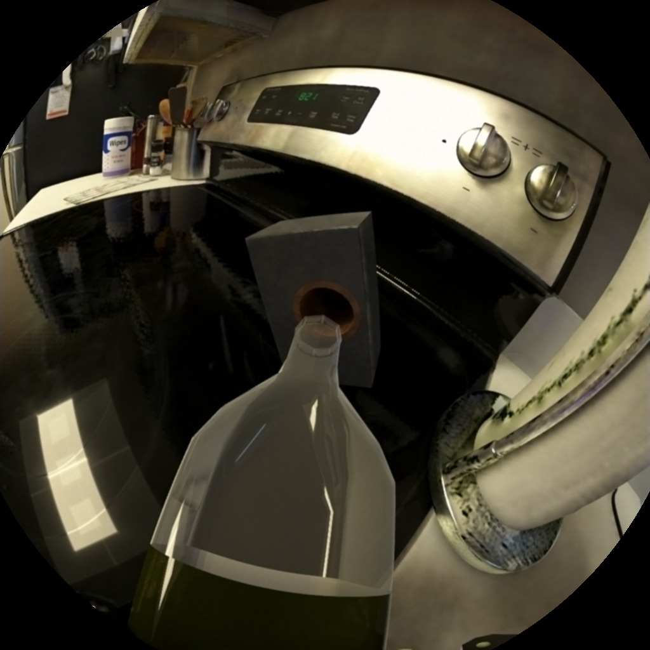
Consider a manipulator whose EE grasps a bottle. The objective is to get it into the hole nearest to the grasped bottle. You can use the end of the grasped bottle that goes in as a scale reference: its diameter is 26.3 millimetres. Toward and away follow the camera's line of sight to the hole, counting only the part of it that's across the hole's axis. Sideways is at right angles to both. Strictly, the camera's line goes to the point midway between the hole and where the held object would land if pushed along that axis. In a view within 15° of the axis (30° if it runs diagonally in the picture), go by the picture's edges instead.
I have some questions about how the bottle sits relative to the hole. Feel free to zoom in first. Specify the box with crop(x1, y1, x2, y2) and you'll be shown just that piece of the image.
crop(160, 220, 450, 510)
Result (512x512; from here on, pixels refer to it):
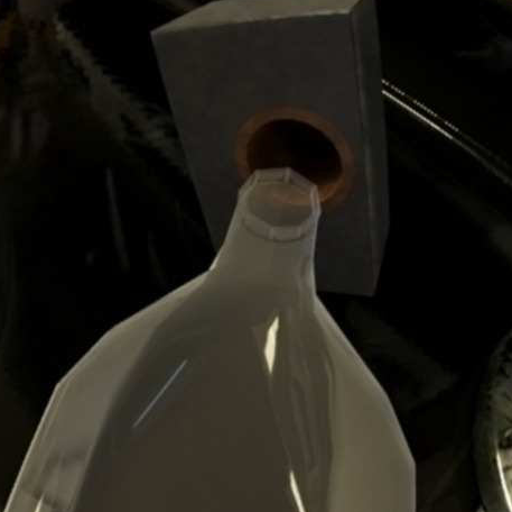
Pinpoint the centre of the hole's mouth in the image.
[292, 164]
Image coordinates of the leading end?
[280, 200]
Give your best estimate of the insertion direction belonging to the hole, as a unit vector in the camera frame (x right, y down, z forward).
[0.30, -0.55, 0.78]
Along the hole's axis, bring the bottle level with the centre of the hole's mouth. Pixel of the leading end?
[286, 188]
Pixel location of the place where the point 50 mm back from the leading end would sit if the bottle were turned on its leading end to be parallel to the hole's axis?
[210, 327]
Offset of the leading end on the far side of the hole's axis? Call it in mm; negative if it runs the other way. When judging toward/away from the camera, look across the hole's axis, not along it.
+9.5
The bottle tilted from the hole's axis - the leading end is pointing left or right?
left
